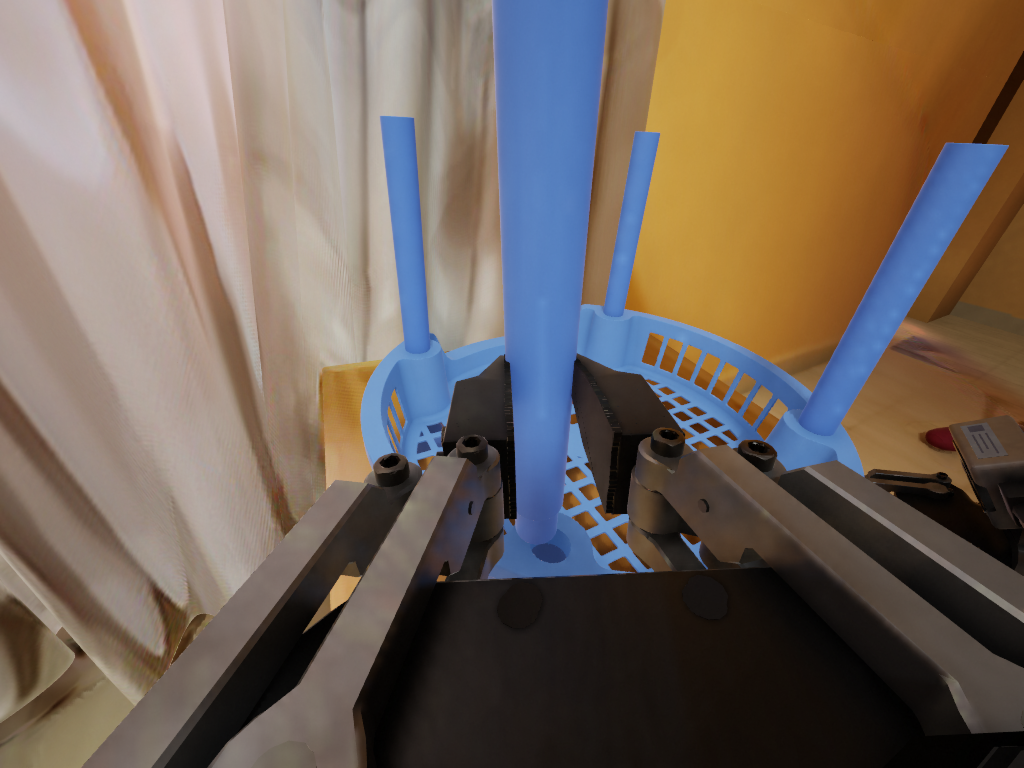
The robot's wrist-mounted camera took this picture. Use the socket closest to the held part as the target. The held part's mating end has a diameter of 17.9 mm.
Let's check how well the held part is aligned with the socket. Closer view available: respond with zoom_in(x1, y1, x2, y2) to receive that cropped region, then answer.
zoom_in(430, 400, 650, 620)
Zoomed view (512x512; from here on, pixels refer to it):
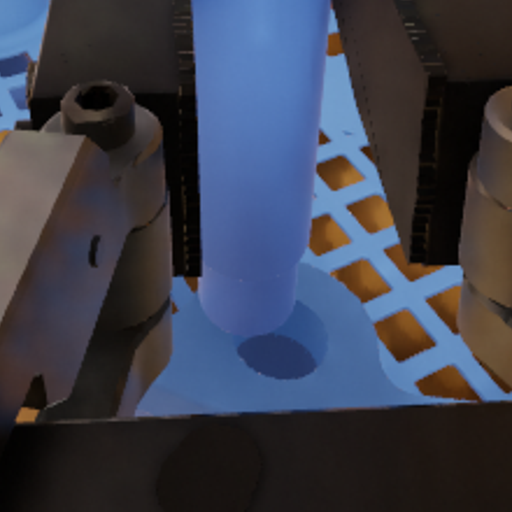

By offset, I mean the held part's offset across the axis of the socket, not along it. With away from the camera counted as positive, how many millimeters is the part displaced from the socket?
-3.5 mm

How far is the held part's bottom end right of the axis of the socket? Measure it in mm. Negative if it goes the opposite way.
-7.2

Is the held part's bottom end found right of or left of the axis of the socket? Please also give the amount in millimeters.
left, 7.2 mm

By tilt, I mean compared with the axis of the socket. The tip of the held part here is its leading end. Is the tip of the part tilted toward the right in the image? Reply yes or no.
yes

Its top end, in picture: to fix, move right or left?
right

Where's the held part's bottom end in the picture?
(247, 295)

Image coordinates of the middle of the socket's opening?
(279, 336)

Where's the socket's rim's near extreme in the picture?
(275, 378)

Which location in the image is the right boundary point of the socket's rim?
(327, 344)

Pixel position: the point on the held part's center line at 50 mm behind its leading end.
(251, 107)

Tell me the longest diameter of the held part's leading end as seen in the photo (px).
96 px

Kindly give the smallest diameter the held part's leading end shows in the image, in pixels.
85 px

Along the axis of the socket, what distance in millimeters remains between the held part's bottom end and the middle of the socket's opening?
14.7 mm

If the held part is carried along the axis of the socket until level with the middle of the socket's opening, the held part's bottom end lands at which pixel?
(241, 344)

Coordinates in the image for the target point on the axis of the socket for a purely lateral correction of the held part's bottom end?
(287, 286)

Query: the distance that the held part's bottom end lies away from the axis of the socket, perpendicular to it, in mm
8.0 mm
